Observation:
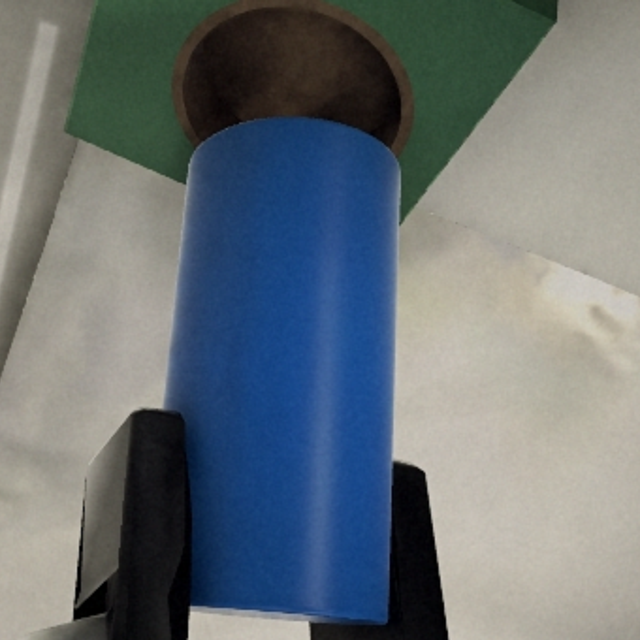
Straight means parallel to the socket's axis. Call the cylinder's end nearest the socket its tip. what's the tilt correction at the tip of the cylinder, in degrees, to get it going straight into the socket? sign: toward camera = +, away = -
-17°
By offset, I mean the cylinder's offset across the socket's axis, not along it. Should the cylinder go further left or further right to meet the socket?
left
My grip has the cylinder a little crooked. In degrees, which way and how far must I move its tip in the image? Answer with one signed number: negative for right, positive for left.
-13°
